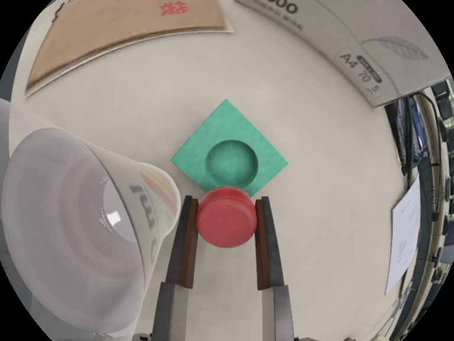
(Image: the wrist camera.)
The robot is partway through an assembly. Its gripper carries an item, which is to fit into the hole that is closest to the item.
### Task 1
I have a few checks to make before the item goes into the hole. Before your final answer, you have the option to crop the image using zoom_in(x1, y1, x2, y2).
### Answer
zoom_in(140, 90, 330, 280)
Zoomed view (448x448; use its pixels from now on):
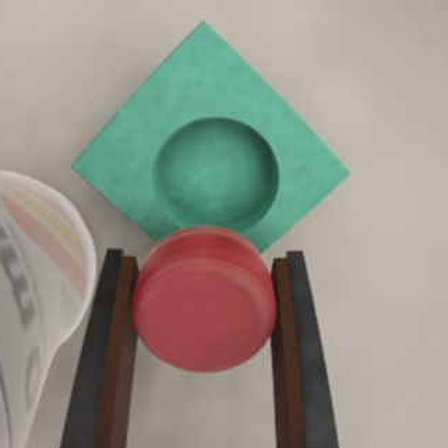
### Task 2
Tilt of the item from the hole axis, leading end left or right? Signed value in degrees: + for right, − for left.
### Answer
0
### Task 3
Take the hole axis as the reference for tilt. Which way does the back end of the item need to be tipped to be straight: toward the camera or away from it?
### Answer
The back end needs to be tipped away from the camera.
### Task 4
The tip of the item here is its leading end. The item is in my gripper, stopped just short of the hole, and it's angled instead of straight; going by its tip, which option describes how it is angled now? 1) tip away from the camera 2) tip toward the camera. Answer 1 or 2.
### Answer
1
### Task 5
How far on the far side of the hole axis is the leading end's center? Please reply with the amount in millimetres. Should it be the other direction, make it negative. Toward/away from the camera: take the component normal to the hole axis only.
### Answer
22.5
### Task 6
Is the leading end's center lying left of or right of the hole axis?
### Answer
left
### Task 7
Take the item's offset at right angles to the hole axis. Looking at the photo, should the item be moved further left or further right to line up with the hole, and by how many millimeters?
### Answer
Further right, 2.4 mm
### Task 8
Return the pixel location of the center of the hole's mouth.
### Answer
(215, 180)
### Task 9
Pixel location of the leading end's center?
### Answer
(204, 283)
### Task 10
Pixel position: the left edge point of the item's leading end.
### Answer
(142, 281)
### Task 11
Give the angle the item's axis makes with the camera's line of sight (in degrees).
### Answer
29°
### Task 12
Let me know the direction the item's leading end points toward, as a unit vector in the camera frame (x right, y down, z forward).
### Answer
[0.02, -0.26, 0.97]
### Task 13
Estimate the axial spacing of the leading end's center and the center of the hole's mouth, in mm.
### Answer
14.2 mm
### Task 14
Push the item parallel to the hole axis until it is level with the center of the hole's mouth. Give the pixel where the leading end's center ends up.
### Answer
(205, 256)
